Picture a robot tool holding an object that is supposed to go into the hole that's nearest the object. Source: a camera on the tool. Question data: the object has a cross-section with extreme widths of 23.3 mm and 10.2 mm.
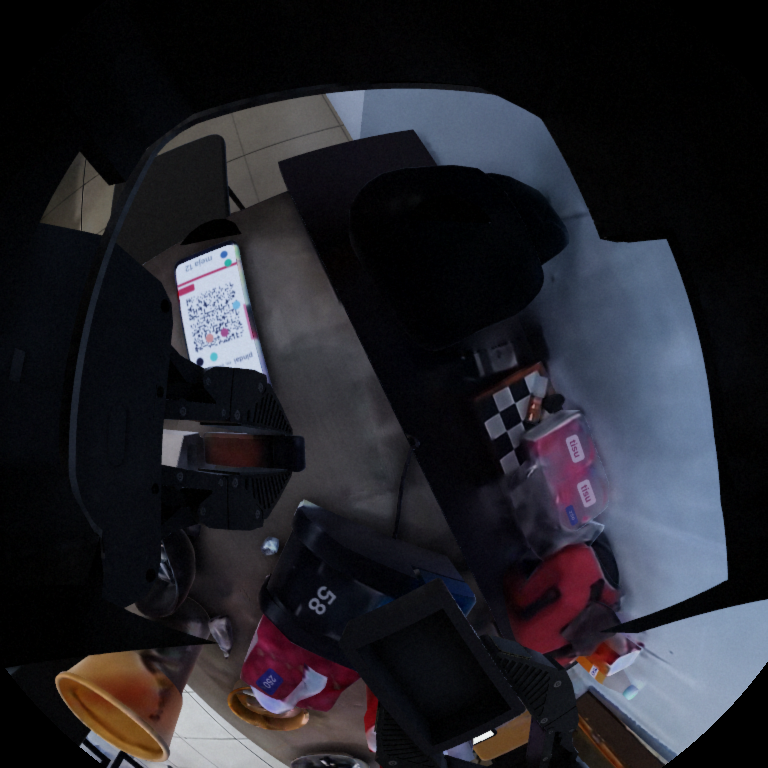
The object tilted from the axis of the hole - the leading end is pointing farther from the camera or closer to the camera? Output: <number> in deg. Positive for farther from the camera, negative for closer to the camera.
21

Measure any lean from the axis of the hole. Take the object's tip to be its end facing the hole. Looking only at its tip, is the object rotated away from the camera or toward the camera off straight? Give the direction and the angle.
Away from the camera, 21°

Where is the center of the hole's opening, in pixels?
x=192, y=464

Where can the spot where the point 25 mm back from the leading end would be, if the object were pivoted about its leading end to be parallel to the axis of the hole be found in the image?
x=238, y=450

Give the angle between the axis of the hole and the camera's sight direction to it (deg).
64

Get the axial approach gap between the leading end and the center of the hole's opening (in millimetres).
4

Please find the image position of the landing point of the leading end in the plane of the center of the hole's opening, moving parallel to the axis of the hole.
x=201, y=447

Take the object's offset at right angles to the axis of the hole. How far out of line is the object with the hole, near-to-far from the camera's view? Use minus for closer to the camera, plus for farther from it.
+14 mm

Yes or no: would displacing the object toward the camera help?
Yes

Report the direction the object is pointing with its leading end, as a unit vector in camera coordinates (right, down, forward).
[-0.97, 0.05, 0.23]

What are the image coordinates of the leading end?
x=206, y=447
